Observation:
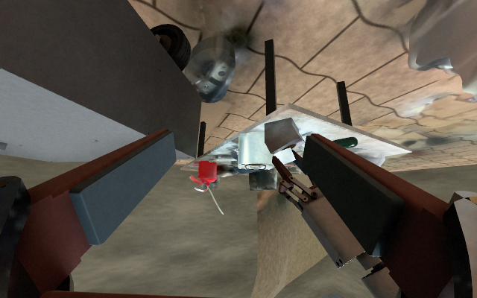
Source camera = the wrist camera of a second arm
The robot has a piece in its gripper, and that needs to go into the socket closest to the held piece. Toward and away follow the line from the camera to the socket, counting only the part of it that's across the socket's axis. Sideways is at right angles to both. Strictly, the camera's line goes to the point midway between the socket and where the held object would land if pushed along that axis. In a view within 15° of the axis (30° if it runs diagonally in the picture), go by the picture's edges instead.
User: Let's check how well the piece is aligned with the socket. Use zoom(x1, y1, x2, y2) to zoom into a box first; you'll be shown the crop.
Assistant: zoom(220, 90, 320, 190)
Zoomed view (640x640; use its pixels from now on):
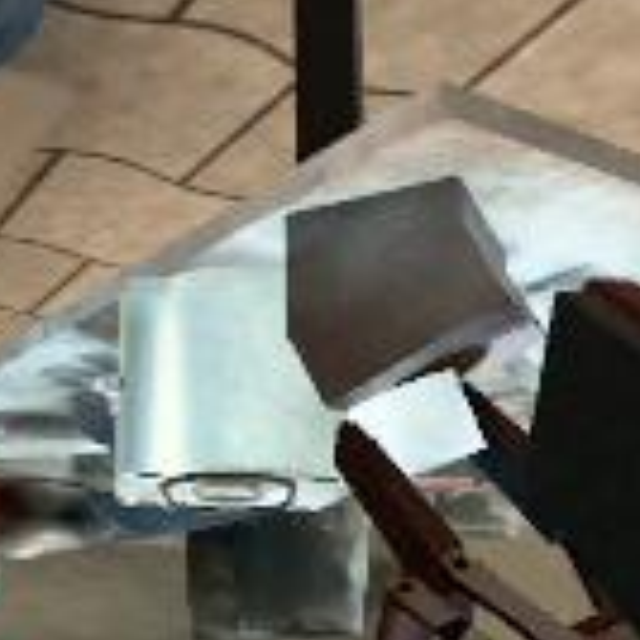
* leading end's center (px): (399, 392)
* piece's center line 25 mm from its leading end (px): (428, 460)
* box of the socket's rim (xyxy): [379, 346, 486, 409]
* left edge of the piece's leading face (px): (346, 412)
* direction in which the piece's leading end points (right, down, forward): [-0.34, -0.92, 0.19]
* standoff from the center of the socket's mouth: 4 mm
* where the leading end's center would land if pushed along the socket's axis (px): (393, 381)
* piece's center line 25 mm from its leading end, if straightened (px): (435, 456)

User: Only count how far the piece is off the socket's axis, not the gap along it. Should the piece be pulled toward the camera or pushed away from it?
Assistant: pushed

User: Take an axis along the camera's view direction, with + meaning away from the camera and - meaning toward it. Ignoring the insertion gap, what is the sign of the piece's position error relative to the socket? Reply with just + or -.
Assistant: -

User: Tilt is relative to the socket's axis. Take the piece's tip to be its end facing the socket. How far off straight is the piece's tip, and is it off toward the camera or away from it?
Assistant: 9°, toward the camera

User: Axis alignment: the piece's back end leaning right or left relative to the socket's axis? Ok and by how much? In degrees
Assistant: left, 7°

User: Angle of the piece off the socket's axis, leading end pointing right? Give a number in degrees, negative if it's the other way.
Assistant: +7

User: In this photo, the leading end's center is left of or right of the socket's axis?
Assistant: left

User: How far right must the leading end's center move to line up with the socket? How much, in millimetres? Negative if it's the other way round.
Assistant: +12
